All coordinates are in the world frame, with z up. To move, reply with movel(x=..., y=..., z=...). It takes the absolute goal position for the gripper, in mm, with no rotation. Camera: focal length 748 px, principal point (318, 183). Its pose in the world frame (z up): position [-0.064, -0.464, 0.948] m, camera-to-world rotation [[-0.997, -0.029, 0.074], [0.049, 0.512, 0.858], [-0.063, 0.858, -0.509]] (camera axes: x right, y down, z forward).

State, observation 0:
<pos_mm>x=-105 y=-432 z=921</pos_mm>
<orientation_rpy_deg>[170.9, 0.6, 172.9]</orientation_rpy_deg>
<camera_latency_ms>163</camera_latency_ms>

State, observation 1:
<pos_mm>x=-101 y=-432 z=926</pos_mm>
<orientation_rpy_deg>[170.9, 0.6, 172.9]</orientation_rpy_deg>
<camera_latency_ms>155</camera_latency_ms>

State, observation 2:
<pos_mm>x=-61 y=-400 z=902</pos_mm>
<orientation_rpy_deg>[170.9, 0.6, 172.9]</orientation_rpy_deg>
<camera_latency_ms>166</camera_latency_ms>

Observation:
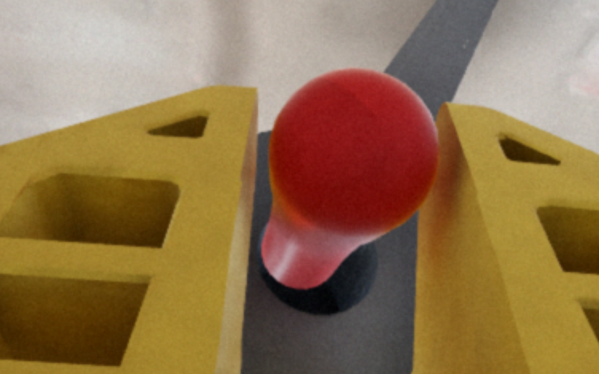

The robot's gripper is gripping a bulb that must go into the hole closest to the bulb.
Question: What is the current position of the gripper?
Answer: x=-61 y=-400 z=902
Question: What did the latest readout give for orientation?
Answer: [170.9, 0.6, 172.9]
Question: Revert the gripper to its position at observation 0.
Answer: movel(x=-105, y=-432, z=921)
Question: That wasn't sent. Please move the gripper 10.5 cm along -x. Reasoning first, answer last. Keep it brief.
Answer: Now at x=-61 y=-400 z=902
Move by x=-105 y=0 z=0
x: -61 - 105 = -166
y: -400 + 0 = -400
z: 902 + 0 = 902
Answer: movel(x=-166, y=-400, z=902)
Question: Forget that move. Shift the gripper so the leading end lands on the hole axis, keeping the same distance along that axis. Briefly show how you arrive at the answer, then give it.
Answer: Now at x=-61 y=-400 z=902
Move by x=-3 y=1 z=-2
x: -61 - 3 = -64
y: -400 + 1 = -399
z: 902 - 2 = 900
Answer: movel(x=-64, y=-399, z=900)
